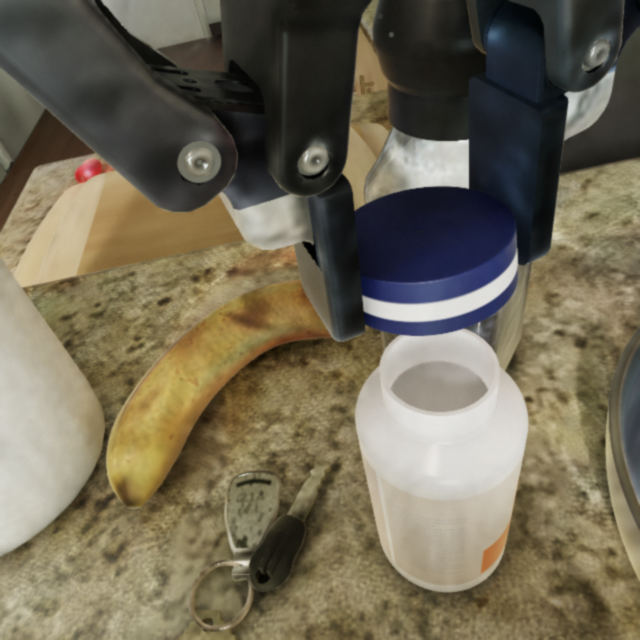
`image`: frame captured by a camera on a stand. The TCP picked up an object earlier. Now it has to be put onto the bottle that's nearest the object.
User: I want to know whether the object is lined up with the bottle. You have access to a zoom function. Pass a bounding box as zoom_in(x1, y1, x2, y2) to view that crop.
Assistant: zoom_in(210, 190, 540, 520)
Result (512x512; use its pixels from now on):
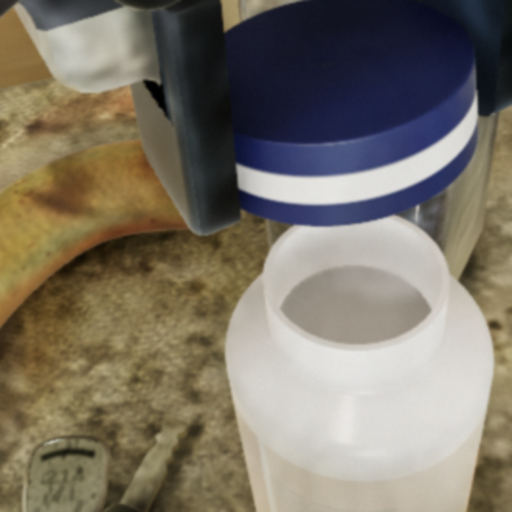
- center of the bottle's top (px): (353, 274)
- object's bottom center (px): (334, 137)
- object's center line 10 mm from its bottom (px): (328, 80)
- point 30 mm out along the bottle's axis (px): (352, 146)
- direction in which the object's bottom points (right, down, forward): [0.21, 0.76, 0.62]
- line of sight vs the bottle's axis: 39.1°
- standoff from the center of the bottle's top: 31.0 mm
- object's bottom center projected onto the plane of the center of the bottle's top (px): (338, 270)
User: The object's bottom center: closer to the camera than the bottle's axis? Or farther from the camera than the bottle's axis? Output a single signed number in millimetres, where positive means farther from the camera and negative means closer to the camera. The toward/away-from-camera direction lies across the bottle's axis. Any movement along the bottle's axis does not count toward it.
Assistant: 0.9
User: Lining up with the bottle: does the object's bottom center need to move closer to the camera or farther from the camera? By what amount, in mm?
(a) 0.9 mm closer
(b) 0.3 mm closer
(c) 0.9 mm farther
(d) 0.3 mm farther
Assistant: a
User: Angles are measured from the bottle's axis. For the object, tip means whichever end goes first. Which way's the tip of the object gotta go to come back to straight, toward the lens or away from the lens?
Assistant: Away
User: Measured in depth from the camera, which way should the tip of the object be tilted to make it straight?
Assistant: Away from the camera
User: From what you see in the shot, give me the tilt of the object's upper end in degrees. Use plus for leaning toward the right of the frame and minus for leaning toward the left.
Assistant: -3.2°
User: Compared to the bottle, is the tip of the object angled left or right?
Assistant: Right.
